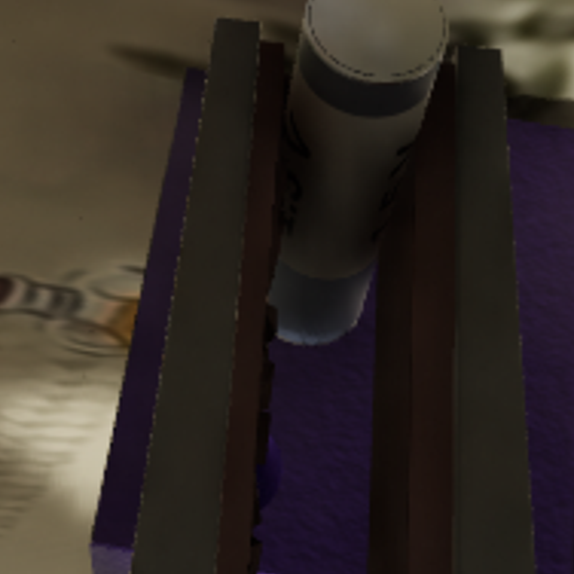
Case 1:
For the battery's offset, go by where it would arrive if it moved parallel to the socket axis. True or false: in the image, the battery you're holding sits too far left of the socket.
False

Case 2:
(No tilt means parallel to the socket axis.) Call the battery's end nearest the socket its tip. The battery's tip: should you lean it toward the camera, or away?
away

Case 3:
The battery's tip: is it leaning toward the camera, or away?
toward

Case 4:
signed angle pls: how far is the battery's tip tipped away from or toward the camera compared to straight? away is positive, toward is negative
-5°

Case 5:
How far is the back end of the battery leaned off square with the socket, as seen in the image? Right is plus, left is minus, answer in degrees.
2°

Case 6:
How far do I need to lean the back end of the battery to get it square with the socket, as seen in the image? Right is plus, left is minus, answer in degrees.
-2°

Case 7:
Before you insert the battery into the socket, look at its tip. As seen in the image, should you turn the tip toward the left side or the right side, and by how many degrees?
The right side, 2 degrees

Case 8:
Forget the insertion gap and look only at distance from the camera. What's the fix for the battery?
Move it toward the camera.

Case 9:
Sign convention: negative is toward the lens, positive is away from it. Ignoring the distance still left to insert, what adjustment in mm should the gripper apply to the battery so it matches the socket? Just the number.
-6.9

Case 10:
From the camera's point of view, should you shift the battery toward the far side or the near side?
The near side
